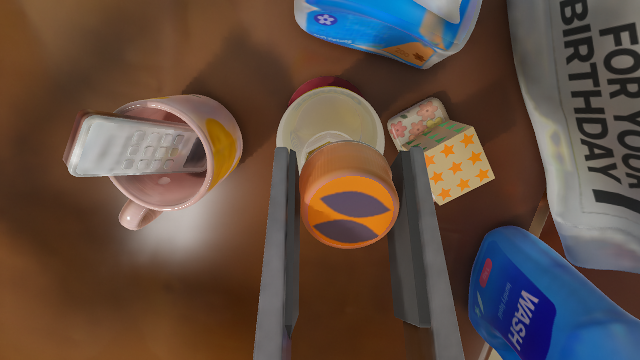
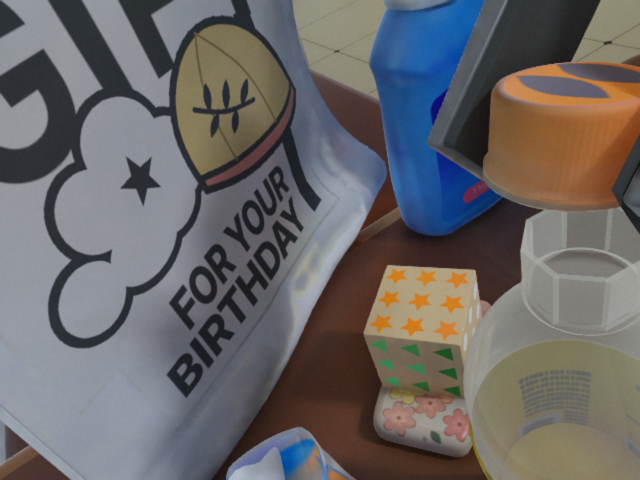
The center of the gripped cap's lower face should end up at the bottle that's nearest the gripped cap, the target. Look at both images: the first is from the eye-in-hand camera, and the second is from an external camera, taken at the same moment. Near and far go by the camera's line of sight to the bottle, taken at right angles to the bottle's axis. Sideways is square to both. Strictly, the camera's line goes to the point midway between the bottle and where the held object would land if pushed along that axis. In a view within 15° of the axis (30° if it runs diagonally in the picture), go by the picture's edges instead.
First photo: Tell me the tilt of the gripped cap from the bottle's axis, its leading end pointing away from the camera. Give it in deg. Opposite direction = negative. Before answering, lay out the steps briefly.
Leading end at (344, 181)
10 mm back along its center line: (347, 196)
If it were straight, that would be at (346, 191)
The difference has a component of 5.5 px farther from the camera
At about 2.73 px/mm, that's 5.5 / 2.73 = 2.0 mm
Its tail end leans asin(2.0 / 10) = 12° that way, so its leading end points closer to the camera
Answer: -12
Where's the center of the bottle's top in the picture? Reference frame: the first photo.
(331, 170)
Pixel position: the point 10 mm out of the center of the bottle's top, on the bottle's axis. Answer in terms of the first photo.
(332, 177)
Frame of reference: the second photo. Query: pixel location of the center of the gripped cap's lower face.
(565, 174)
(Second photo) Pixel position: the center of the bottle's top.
(584, 237)
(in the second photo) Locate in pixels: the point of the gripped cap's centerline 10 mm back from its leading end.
(570, 130)
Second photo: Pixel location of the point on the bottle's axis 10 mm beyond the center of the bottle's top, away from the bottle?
(586, 203)
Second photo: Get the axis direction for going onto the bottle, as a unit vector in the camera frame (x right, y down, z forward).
[0.28, 0.73, 0.63]
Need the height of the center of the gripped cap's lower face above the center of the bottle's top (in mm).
16.6
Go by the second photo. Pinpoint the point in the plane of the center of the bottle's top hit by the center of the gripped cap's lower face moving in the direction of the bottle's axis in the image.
(564, 231)
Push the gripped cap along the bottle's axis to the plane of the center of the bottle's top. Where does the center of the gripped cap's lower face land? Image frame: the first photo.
(342, 169)
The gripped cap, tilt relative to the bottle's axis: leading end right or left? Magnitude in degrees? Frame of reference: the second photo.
4° left
